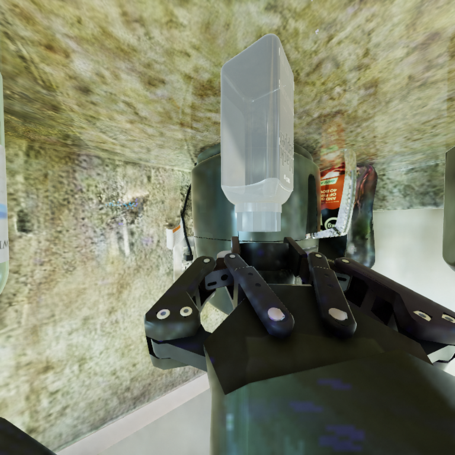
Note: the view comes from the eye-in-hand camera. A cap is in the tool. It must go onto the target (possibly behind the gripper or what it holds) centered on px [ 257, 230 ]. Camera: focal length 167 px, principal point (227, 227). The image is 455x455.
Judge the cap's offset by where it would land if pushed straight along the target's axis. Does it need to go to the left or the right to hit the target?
left
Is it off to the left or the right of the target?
right
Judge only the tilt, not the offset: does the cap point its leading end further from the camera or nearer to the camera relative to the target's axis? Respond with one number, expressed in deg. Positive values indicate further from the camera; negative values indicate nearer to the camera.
10
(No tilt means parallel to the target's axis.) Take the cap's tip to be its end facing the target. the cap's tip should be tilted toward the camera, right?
yes
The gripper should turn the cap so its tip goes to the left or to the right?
So the tip goes to the right.
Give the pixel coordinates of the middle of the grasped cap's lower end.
(262, 243)
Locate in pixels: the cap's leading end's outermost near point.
(262, 241)
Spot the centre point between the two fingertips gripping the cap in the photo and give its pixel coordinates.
(260, 244)
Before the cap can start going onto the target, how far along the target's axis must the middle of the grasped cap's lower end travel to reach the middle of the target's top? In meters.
0.0121 m
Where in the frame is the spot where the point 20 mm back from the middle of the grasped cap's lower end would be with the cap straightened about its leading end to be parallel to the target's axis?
(262, 264)
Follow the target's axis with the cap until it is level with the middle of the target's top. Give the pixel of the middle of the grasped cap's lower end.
(262, 230)
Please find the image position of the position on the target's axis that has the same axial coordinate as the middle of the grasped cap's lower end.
(257, 243)
